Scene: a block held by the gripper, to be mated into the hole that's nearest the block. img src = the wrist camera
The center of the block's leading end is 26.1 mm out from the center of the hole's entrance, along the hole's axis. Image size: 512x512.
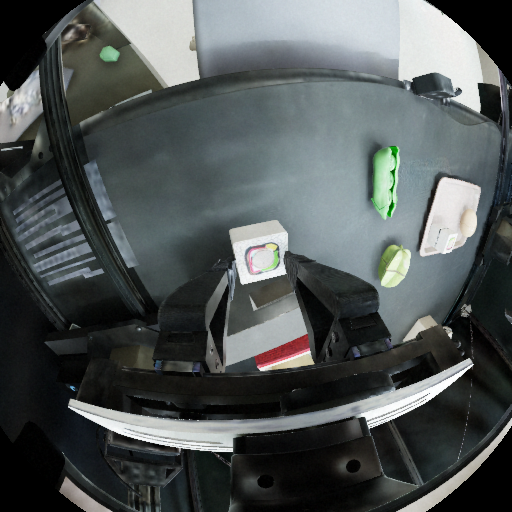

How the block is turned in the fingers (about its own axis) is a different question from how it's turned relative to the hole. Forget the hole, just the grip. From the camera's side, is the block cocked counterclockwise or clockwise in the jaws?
counterclockwise
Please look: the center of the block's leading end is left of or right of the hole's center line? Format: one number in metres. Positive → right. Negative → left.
0.0002
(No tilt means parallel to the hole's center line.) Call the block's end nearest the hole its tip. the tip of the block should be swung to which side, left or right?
right
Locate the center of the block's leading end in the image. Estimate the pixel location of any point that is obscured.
[261, 271]
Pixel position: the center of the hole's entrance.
[271, 292]
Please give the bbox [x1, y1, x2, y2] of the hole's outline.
[248, 275, 297, 311]
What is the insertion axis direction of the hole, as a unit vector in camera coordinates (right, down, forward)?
[0.35, 0.76, 0.55]
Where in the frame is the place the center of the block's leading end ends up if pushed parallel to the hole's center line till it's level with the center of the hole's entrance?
[271, 292]
